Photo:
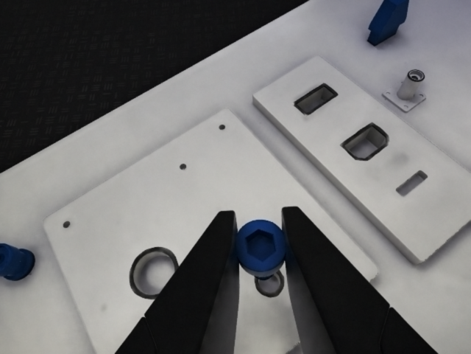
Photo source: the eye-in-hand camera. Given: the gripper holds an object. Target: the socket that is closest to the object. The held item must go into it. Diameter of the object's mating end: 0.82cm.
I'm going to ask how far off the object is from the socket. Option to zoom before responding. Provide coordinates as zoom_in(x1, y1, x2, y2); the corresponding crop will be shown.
zoom_in(190, 250, 290, 350)
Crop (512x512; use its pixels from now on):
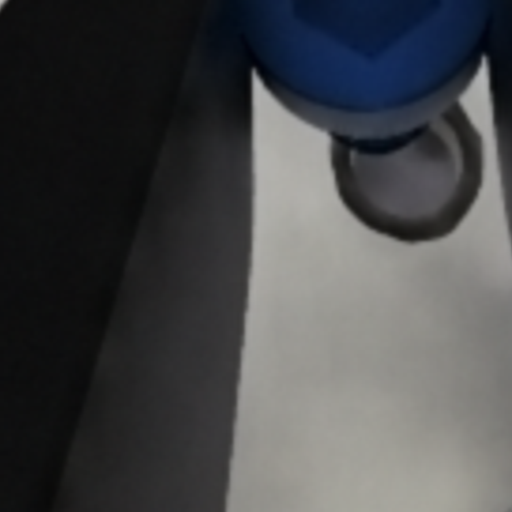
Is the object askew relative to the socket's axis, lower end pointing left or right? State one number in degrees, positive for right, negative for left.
1
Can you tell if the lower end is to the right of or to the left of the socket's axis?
Left
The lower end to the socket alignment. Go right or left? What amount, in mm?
Right, 2.8 mm
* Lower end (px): [372, 86]
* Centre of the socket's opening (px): [406, 157]
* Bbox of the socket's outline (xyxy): [351, 100, 462, 216]
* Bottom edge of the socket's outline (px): [409, 217]
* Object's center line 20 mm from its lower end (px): [364, 10]
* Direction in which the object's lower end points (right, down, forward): [0.10, 0.46, 0.88]
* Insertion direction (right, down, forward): [0.08, 0.45, 0.89]
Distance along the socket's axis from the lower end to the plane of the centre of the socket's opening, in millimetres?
Unclear from nearly end-on: roughly 27 to 41 mm. A side view would help.
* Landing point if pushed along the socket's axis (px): [371, 160]
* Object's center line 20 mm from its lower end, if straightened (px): [373, 12]
